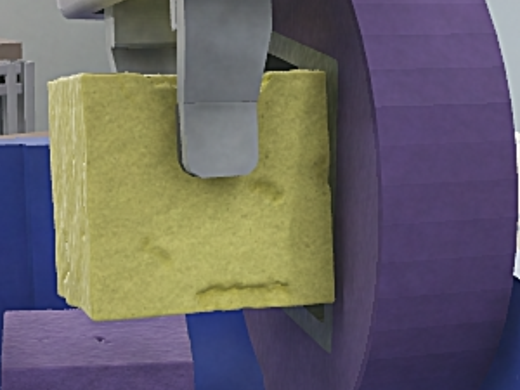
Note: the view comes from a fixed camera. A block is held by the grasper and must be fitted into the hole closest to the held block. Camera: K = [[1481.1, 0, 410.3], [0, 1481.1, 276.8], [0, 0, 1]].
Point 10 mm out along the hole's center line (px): [254, 181]
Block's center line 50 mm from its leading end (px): [115, 191]
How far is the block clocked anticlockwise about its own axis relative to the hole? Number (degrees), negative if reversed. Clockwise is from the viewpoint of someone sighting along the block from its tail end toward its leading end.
+10
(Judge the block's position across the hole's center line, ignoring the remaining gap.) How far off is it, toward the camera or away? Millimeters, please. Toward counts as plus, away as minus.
+13 mm
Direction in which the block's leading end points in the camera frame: [0.93, -0.07, 0.36]
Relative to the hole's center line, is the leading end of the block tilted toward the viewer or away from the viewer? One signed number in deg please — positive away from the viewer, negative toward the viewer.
0
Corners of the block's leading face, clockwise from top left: [263, 75], [329, 68], [337, 304], [271, 281]
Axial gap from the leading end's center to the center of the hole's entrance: 1 mm
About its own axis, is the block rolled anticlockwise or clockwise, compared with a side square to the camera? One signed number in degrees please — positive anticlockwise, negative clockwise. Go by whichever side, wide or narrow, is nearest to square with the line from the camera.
-3
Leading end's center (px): [298, 182]
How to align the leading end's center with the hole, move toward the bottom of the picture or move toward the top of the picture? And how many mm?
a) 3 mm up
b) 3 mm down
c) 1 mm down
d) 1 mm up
d
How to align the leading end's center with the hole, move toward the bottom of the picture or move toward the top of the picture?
Up
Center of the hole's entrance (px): [288, 180]
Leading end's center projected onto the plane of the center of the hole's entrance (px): [303, 182]
